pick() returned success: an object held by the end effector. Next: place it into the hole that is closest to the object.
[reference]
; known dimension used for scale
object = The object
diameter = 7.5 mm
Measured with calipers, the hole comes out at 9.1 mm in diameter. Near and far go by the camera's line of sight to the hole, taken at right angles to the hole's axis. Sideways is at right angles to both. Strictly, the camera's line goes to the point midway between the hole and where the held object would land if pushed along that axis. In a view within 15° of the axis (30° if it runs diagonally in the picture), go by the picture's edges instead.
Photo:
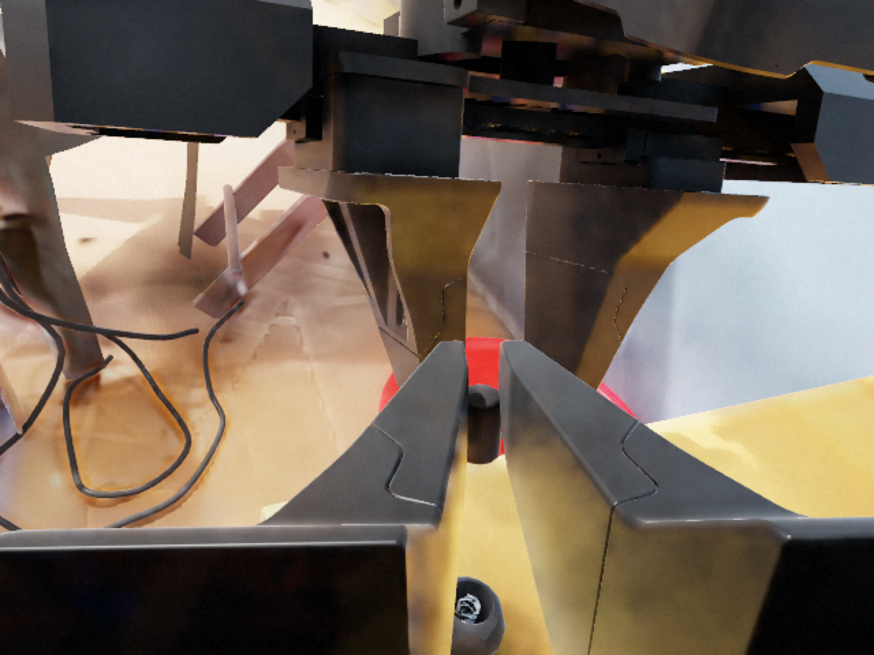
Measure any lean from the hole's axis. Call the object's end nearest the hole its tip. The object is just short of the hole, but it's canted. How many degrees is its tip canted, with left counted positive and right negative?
-14°
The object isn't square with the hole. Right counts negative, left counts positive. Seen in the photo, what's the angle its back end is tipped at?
14°
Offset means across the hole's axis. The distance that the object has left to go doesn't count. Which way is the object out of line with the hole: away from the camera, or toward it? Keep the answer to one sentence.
It is out of line away from the camera.
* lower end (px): (478, 452)
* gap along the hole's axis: 35.7 mm
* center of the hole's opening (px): (471, 602)
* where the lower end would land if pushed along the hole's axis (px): (439, 564)
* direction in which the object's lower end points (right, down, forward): [0.00, 0.88, 0.47]
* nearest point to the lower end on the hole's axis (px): (518, 491)
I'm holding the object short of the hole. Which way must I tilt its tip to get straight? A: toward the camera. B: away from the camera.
B
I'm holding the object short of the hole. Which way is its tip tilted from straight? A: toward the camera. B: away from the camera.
A
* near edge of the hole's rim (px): (464, 621)
